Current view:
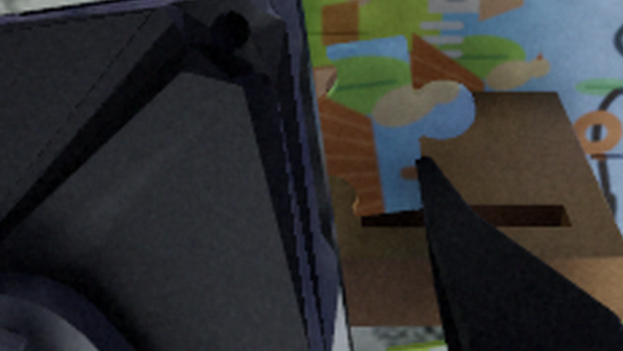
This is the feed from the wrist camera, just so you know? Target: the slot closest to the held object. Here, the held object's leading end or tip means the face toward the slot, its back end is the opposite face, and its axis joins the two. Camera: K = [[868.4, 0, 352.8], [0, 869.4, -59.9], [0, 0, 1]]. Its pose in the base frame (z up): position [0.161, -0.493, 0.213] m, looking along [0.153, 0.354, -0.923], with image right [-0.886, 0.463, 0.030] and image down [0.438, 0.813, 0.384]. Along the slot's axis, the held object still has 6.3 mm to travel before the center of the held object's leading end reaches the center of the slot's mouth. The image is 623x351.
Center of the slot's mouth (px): (465, 215)
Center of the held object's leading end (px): (330, 217)
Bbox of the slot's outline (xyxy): [360, 204, 572, 227]
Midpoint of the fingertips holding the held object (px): (326, 193)
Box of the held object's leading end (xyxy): [233, 203, 427, 232]
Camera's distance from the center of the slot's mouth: 20.9 cm
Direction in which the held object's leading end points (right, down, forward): [0.11, 0.90, 0.42]
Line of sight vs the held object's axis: 48°
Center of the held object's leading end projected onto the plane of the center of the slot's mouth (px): (329, 240)
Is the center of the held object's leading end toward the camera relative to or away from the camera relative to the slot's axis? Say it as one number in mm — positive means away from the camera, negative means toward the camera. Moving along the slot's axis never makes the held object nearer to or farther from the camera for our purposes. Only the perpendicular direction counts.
-11.8
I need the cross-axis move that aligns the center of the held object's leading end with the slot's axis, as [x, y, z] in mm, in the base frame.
[-27.0, 15.1, -8.1]
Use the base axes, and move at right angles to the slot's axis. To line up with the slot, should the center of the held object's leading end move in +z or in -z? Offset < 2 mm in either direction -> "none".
-z
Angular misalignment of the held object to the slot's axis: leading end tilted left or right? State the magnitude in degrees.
Right, 8°
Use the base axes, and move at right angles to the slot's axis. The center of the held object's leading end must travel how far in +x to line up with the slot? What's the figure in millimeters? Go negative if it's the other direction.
-27.0
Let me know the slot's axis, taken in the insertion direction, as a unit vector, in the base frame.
[0.49, 0.87, 0.00]
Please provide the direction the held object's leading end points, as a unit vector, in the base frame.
[0.36, 0.93, -0.04]
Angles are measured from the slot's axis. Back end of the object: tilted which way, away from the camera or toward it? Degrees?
Toward the camera, 3°
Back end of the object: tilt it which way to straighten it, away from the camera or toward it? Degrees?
Away from the camera, 3°
